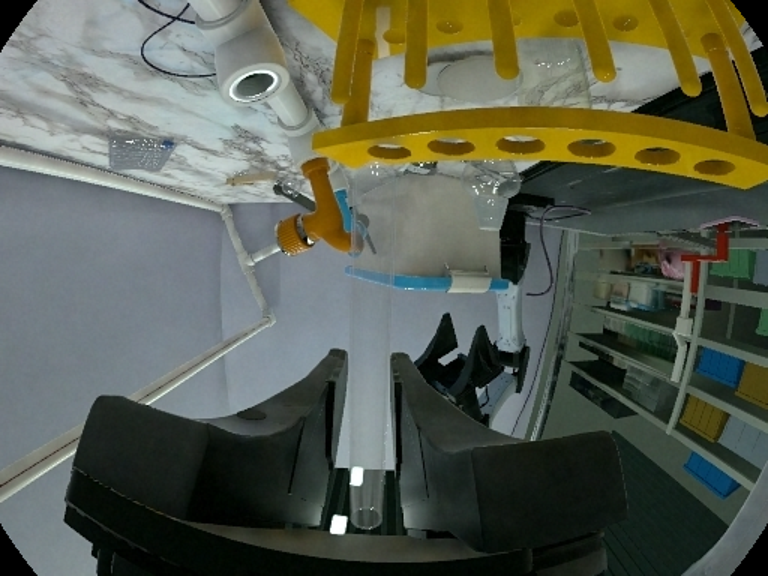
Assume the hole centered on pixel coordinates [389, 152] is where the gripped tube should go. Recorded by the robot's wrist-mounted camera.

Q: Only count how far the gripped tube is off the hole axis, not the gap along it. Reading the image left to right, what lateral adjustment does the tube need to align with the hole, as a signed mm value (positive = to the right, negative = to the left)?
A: +6 mm

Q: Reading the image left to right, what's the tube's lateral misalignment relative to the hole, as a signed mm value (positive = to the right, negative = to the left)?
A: -6 mm

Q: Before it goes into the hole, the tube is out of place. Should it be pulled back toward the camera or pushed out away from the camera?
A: Pushed out
